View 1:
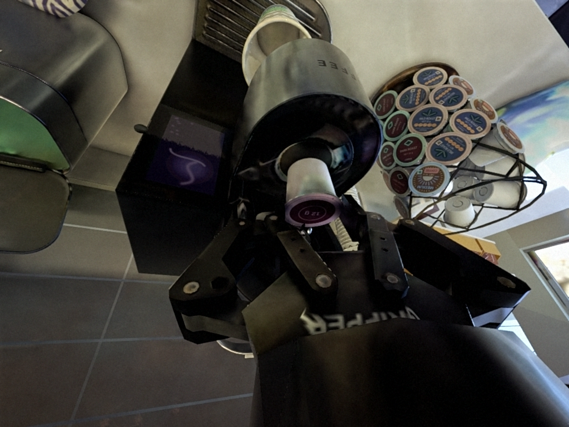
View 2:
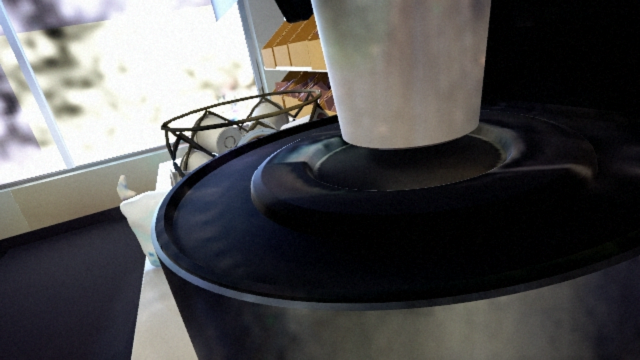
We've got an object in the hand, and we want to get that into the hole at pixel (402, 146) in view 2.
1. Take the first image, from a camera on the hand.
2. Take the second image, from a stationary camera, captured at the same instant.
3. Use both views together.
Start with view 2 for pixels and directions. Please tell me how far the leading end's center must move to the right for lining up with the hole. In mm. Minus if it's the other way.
-1.7
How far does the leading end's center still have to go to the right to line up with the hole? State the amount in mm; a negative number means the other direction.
-1.7
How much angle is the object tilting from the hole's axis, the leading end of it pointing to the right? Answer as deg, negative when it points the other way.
-0.7
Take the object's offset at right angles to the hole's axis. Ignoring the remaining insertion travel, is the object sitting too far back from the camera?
Yes.
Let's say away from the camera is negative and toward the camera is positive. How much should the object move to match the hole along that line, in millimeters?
+5.6 mm
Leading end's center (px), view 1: (307, 172)
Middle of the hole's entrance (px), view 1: (306, 165)
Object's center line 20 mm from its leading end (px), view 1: (309, 189)
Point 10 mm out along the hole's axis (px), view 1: (307, 173)
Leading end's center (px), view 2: (407, 129)
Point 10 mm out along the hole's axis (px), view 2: (399, 110)
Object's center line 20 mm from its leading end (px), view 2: (402, 56)
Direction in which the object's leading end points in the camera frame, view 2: [0.16, 0.92, 0.36]
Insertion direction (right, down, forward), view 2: [0.17, 0.92, 0.36]
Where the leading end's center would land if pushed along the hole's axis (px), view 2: (408, 139)
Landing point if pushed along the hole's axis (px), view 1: (307, 170)
